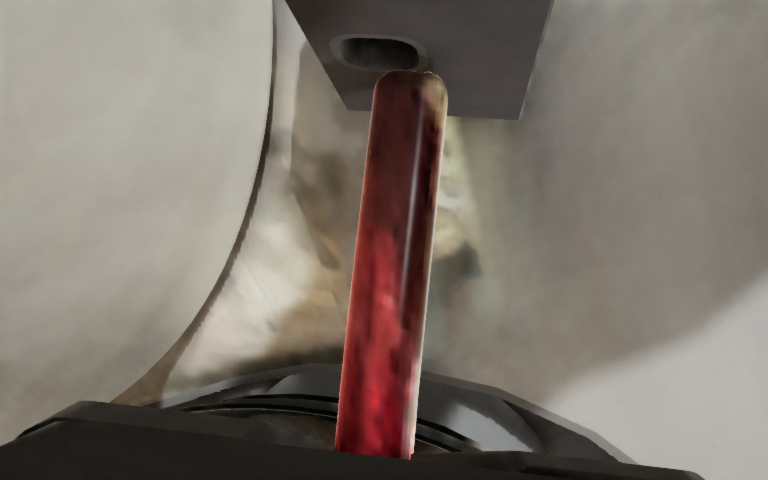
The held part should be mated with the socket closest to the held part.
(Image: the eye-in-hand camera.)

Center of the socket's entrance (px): (379, 54)
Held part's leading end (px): (413, 74)
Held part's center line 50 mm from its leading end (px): (388, 312)
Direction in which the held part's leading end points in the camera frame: [0.10, -0.99, 0.09]
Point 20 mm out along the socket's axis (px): (368, 147)
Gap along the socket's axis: 2.8 mm
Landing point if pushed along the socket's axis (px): (414, 62)
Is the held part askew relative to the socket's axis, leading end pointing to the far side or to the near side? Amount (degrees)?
Near side, 1°
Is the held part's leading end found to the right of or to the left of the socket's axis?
Right
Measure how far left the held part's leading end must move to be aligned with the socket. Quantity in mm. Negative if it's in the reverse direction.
+7.5
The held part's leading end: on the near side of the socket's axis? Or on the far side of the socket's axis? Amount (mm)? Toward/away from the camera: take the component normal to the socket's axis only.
Far side, 1.6 mm
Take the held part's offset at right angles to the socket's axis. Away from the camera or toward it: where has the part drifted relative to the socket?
Away from it
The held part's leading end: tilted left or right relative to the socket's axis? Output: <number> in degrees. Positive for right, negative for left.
0
